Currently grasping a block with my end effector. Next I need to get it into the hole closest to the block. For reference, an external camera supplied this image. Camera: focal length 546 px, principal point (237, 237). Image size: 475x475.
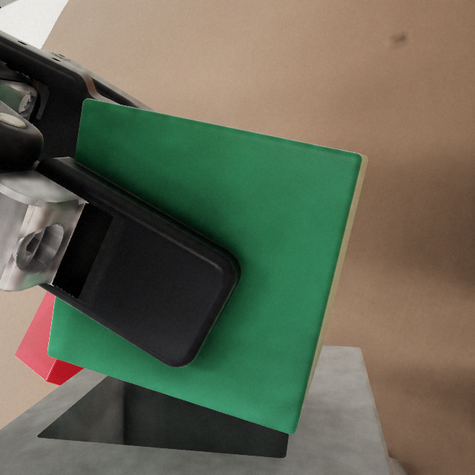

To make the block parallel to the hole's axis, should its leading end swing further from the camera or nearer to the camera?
nearer
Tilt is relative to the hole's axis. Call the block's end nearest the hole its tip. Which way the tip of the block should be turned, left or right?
It should be turned to the right.
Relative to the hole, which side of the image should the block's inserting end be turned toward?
Right
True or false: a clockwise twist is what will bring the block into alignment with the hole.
False
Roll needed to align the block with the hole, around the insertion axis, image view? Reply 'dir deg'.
ccw 5
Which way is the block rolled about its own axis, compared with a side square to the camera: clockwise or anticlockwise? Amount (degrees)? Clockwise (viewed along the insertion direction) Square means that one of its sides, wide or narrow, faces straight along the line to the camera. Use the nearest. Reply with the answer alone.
14 deg clockwise
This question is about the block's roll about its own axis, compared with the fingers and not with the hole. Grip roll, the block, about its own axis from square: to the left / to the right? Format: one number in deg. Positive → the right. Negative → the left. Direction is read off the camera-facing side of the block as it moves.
0
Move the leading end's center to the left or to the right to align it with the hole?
left
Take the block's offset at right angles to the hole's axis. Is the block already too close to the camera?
Yes
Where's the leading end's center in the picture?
(204, 350)
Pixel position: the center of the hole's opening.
(187, 399)
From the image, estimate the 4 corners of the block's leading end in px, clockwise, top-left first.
(44, 357), (148, 295), (323, 345), (294, 438)
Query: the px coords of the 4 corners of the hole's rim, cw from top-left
(35, 437), (123, 361), (297, 372), (285, 458)
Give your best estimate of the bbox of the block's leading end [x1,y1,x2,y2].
[44, 295, 323, 438]
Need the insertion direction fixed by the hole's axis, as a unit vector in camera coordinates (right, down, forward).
[-0.01, 1.00, 0.08]
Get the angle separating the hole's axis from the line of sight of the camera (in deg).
69
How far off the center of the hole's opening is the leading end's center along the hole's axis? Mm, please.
15.0 mm
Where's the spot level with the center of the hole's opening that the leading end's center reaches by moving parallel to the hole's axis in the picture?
(204, 416)
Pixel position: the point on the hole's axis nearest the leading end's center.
(187, 338)
